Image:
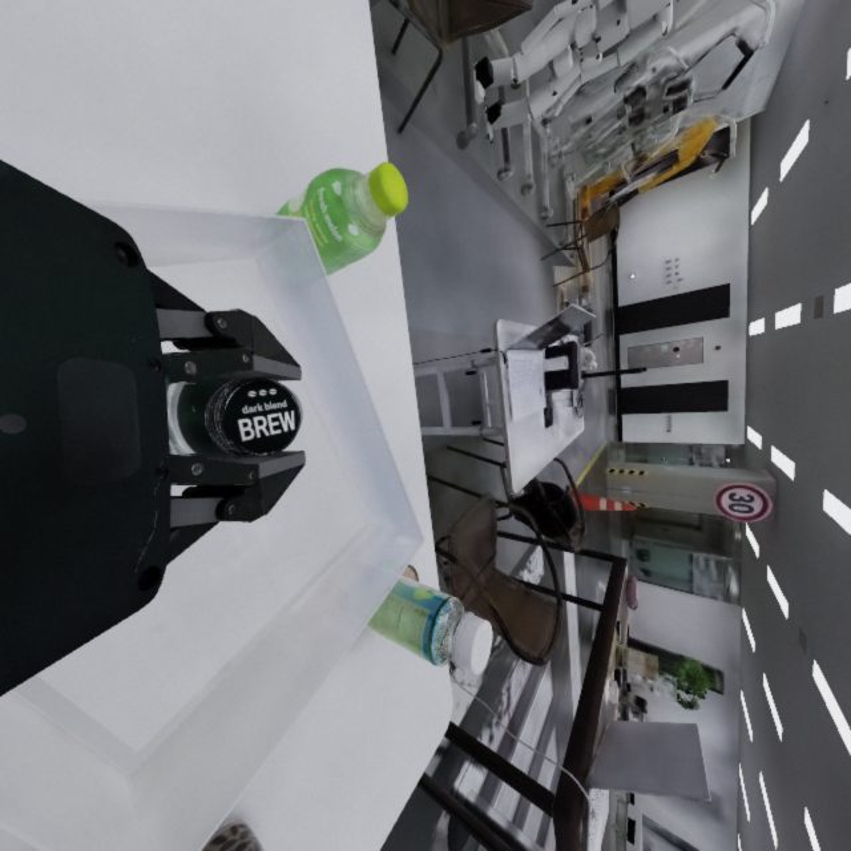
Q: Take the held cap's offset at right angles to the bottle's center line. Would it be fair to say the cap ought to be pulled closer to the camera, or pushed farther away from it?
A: pushed

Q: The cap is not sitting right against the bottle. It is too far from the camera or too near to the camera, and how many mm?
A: Too near to the camera, by 15 mm.

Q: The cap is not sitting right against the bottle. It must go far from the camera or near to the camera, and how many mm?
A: Far from the camera, by 15 mm.

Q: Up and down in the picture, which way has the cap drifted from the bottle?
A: Down
